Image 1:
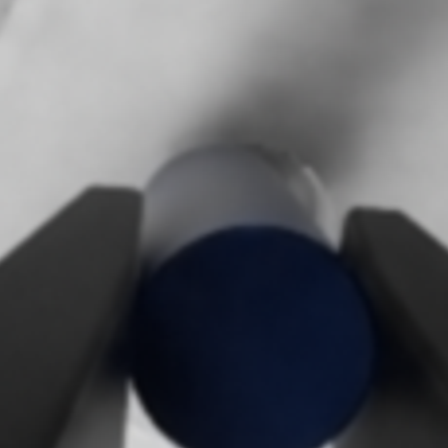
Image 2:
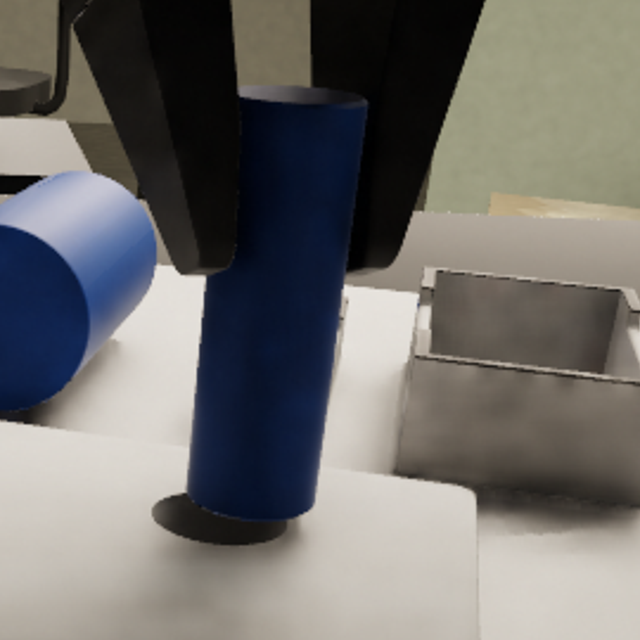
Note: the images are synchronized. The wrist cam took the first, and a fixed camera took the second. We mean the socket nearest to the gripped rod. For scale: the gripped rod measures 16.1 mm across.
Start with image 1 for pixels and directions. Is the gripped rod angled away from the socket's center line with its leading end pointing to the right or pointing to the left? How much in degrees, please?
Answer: 1° left
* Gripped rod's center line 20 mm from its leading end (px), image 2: (266, 344)
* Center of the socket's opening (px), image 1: (249, 229)
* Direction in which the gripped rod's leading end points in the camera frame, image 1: [-0.06, -0.22, 0.97]
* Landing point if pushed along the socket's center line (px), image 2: (247, 517)
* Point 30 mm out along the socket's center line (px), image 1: (272, 292)
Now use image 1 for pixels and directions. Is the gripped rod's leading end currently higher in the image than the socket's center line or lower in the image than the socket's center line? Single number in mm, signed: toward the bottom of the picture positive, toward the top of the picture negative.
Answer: -0.8
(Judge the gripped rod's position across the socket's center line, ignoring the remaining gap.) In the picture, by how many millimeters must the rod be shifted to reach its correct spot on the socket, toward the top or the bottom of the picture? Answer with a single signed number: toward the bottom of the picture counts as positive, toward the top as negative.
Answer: +0.8 mm
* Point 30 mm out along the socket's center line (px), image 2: (246, 283)
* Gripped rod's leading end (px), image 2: (249, 498)
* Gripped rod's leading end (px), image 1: (215, 226)
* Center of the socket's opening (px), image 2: (218, 516)
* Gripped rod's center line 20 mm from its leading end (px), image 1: (227, 264)
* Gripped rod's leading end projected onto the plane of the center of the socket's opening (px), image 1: (214, 221)
